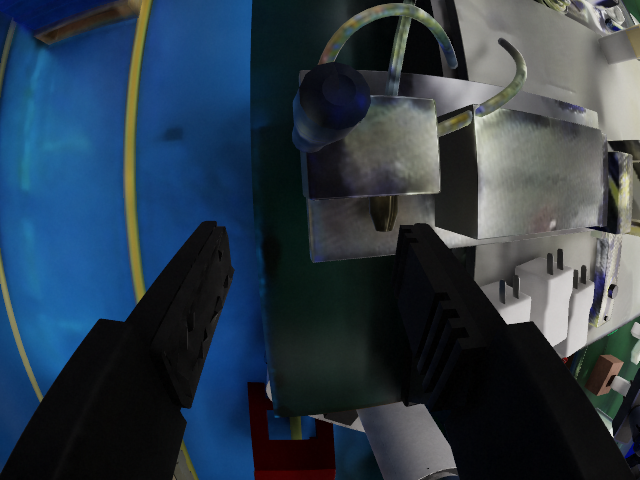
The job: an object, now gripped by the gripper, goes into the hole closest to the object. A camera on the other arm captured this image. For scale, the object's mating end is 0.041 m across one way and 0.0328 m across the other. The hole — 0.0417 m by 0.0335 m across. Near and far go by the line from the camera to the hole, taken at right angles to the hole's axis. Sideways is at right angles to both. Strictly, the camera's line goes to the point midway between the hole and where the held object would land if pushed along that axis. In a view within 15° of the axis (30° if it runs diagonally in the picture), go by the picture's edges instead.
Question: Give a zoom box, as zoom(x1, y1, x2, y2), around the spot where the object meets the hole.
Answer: zoom(540, 320, 640, 420)
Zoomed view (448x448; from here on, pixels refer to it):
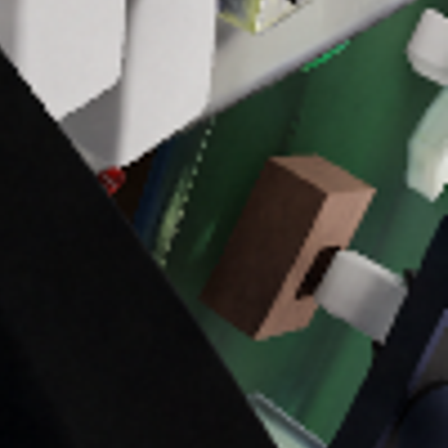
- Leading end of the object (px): [333, 276]
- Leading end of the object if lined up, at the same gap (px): [329, 279]
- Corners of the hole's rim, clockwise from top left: [318, 248], [343, 244], [317, 294], [291, 301]
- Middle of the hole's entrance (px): [318, 272]

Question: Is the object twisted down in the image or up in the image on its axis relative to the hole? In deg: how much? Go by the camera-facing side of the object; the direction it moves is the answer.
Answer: Unclear from this view: somewhere between 27 degrees up and 2 degrees down. I'd look again from closer, or from another side.
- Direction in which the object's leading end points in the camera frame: [-0.18, -0.15, 0.97]
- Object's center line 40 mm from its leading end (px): [382, 304]
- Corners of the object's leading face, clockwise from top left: [336, 249], [354, 251], [329, 301], [310, 300]

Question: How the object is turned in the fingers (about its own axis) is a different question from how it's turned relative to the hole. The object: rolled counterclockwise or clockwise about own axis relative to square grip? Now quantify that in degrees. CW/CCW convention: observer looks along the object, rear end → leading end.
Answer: Can't tell exactly from this view: somewhere between 29 degrees clockwise and 0 degrees. A closer look or another angle would help.

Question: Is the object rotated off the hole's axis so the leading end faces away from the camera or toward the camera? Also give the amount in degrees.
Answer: Toward, 2 degrees

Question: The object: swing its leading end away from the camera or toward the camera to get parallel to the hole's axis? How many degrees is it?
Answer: Away, 2 degrees
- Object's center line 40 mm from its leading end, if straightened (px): [380, 307]

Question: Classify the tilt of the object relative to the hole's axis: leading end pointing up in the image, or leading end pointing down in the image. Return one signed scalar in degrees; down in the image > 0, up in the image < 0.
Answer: 3
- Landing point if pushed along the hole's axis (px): [322, 268]

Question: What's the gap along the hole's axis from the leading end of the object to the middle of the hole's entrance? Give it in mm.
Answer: Unclear from this far: probably 0 to 32 mm. A closer look would settle it.
